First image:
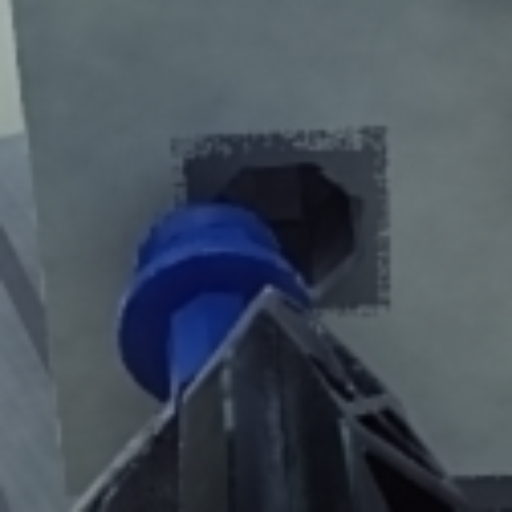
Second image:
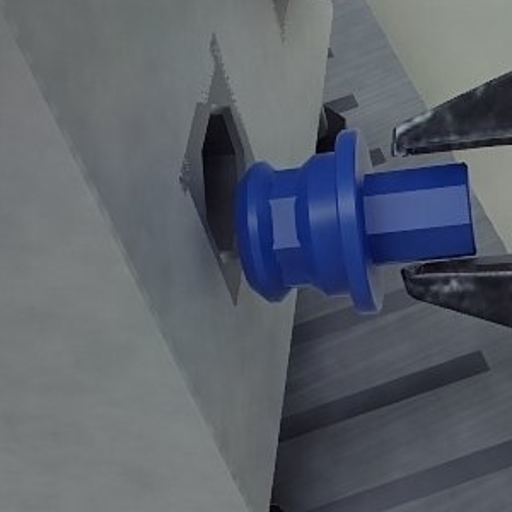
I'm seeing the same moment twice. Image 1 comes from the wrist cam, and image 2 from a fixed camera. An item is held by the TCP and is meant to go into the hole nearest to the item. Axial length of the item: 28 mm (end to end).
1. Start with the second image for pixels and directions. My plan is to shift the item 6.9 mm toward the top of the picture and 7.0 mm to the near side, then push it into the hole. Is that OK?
Not yet. That move goes the wrong way. Swing the item's back end 3° toward the bottom of the picture and 2° to the near side, pivoting on its leading end. Move the item 6.9 mm toward the top of the picture and 7.0 mm to the far side. Then slide it straight in.

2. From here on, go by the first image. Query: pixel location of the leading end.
(206, 255)

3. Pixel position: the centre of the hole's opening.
(283, 231)

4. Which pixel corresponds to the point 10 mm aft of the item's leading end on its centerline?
(212, 304)

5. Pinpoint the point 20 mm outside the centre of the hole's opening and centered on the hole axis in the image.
(292, 332)

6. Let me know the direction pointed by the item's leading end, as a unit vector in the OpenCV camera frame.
[-0.08, -0.36, 0.93]

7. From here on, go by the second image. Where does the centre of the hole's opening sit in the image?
(224, 182)

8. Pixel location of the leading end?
(249, 234)

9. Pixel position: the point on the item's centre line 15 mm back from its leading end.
(366, 221)

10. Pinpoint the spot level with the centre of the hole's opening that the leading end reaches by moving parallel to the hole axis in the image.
(212, 236)

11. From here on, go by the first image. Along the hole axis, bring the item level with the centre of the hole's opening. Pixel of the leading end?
(206, 232)

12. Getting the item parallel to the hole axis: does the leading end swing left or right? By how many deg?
4° right

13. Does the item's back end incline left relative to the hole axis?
no
